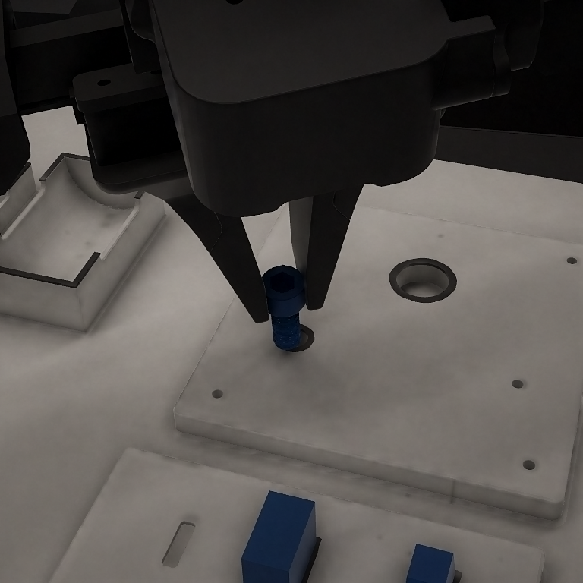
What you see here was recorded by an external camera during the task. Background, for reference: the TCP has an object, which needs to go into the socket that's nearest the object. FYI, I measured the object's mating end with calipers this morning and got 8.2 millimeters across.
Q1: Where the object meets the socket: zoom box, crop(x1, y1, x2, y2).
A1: crop(210, 210, 380, 380)
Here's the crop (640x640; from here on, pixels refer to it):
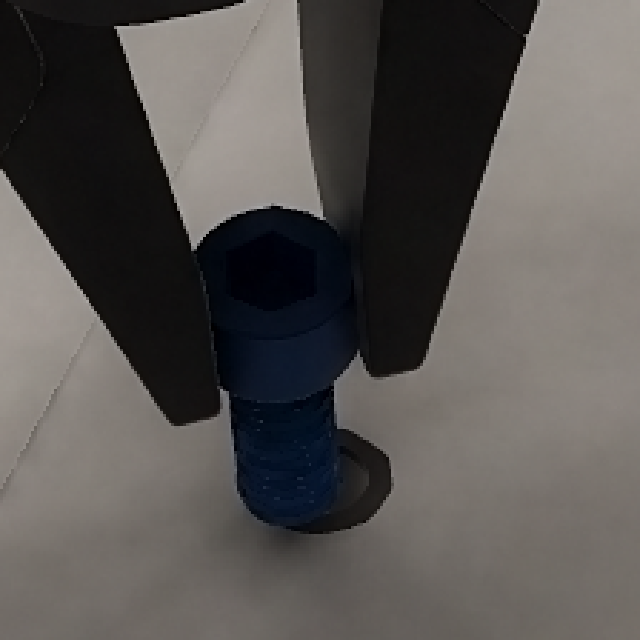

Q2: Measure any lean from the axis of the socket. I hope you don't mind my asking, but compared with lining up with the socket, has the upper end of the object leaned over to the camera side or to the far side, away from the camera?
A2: Camera side

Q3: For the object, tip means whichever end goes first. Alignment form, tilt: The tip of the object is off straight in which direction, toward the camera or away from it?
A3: The tip is off straight by 11.8° away from the camera.

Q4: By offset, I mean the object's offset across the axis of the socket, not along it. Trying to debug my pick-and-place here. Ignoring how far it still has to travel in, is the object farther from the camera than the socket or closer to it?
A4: Closer

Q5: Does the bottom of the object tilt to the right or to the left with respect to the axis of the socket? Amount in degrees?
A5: 1.6 degrees right

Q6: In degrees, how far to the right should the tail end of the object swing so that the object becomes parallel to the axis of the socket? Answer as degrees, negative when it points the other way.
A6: 1.6
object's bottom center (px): [290, 488]
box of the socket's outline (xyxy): [260, 441, 368, 516]
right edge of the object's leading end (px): [341, 485]
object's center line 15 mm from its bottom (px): [281, 378]
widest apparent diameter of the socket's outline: 108 px
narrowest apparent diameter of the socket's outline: 74 px
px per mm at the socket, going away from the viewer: 8.5
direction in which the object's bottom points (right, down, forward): [0.05, 0.60, 0.80]
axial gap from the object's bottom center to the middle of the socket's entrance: 3.7 mm
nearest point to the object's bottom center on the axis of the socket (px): [313, 444]
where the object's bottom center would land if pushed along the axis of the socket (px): [291, 521]
